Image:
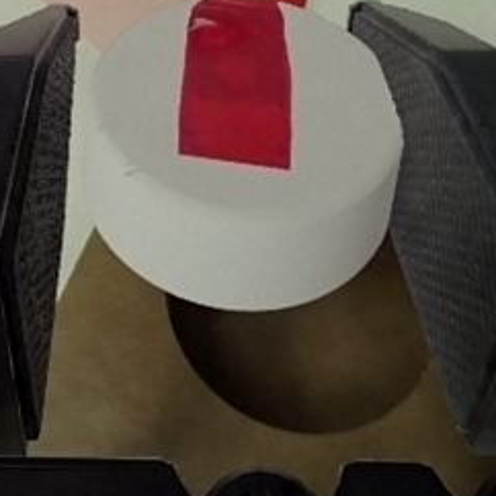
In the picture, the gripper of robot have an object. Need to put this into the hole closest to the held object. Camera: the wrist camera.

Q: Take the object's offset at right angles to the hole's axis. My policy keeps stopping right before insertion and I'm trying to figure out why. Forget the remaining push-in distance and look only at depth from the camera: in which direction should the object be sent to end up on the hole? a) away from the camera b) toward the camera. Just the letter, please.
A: b

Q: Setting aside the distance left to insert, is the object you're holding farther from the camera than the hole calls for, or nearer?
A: Farther

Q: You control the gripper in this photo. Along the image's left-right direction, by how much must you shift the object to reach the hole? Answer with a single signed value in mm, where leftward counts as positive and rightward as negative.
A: -9.8 mm

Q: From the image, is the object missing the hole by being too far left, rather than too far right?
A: Yes

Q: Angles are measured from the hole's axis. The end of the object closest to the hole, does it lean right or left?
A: It leans left.

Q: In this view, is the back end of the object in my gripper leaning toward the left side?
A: No

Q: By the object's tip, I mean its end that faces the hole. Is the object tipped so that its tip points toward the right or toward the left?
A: Its tip points toward the left.

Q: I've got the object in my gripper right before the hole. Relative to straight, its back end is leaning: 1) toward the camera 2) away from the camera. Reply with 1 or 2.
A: 2
